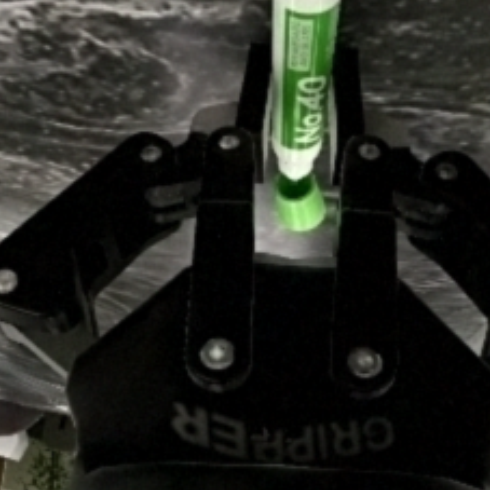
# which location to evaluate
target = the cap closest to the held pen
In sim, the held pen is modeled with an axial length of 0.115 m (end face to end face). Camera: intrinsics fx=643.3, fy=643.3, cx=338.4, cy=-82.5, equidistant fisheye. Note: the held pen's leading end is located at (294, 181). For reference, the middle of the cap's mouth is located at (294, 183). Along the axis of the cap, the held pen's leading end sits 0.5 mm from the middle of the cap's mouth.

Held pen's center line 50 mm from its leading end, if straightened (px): (274, 101)
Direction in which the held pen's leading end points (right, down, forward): [-0.09, 0.80, 0.60]
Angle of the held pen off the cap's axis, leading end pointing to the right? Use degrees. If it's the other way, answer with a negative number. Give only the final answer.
-8
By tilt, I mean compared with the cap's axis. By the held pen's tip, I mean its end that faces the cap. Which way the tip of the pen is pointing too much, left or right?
It points too much to the left.
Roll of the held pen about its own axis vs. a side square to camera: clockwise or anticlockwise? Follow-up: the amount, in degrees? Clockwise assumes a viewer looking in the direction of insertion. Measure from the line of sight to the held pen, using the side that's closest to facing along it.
Hard to tell from this view: probably between 20° clockwise and 11° anticlockwise. I'd look again from closer, or from another side.
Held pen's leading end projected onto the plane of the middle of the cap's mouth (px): (294, 182)
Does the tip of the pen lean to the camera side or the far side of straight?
It leans to the far side, by 2°.
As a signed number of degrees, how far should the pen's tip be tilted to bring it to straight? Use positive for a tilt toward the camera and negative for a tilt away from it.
+2°
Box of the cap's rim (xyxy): [277, 168, 311, 198]
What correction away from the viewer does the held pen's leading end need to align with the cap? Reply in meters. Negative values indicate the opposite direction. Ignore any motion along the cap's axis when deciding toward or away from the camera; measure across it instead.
-0.001
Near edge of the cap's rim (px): (298, 198)
